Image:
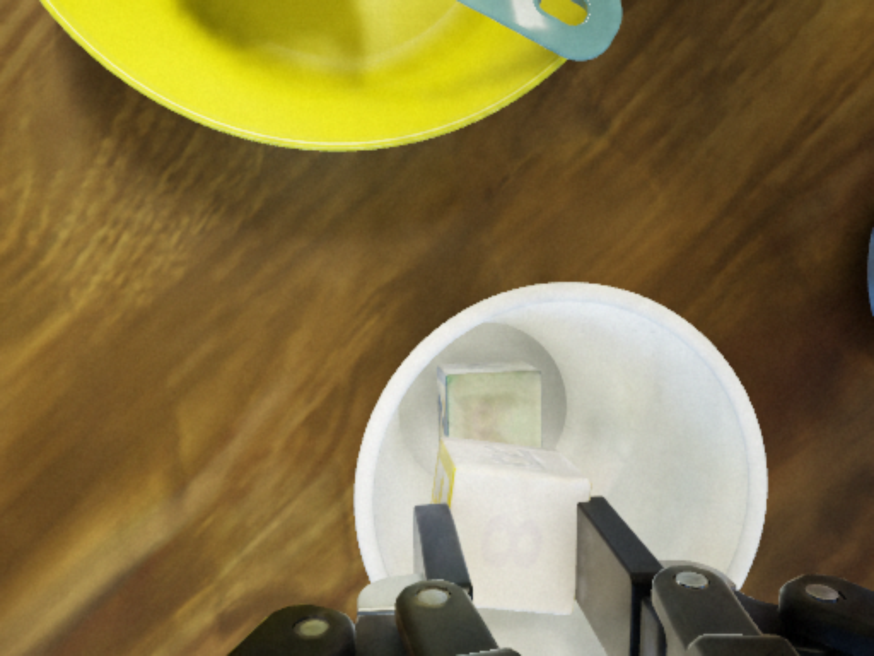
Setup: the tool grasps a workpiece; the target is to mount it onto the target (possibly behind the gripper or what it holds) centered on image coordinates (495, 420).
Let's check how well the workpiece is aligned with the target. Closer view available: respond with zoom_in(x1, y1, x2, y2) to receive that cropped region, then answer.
zoom_in(300, 270, 610, 580)
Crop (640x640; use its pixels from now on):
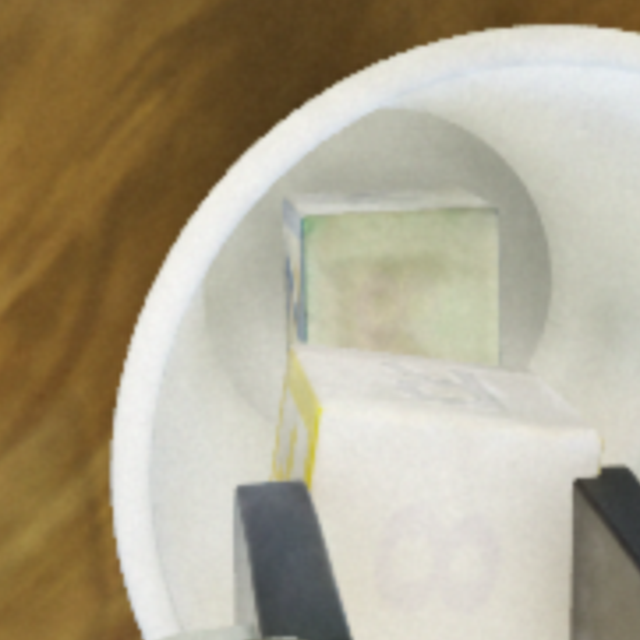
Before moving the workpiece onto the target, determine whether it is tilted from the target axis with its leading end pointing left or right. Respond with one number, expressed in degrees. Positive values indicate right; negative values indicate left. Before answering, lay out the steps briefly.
Leading end at (394,475)
20 mm back along its center line: (427,533)
If it were straight, that would be at (427,531)
The difference has a component of 0.3 px left
At about 9.4 px/mm, that's 0.3 / 9.4 = 0.0 mm
Its rear end leans asin(0.0 / 20) = 0° that way
Answer: 0
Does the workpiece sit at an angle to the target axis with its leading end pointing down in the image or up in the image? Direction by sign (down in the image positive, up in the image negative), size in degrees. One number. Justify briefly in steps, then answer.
Leading end at (394,475)
20 mm back along its center line: (427,533)
If it were straight, that would be at (427,531)
The difference has a component of 2.4 px down in the image
At about 9.27 px/mm, that's 2.4 / 9.27 = 0.3 mm
Its rear end leans asin(0.3 / 20) = 1° that way, so its leading end points up in the image
Answer: -1
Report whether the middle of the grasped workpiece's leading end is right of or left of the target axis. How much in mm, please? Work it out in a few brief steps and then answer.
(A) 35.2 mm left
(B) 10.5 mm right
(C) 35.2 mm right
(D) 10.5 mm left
Leading end at (394,475), target at (403,309)
Gap along the axis ≈ 52.5 mm
Pushed straight on, it lands at (333,372)
Its miss has a component of 69.8 px left
Scale that way ≈ 6.64 px/mm
Offset = 69.8 / 6.64 = 10.5 mm
Answer: D
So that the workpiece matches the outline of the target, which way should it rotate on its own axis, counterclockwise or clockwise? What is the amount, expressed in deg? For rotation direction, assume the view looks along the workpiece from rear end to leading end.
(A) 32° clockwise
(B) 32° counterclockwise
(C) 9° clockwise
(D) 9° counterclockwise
D
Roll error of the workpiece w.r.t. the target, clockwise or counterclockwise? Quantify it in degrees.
9° clockwise
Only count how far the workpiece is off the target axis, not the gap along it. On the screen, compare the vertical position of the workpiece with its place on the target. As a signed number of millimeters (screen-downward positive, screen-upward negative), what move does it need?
-9.4 mm
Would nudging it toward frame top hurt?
No
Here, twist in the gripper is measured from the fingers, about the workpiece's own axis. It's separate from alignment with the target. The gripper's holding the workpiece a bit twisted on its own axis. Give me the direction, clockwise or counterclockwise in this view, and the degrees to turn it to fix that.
Counterclockwise, 9°
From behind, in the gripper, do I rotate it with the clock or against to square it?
against
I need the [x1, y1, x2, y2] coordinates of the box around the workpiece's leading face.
[253, 339, 534, 607]
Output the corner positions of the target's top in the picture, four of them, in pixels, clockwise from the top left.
(300,214), (500,205), (504,402), (306,412)
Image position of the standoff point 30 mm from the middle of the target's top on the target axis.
(444,352)
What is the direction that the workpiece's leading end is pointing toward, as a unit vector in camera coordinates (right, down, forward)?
[-0.10, -0.09, 0.99]
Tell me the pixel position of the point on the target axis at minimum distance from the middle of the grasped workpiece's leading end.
(483,394)
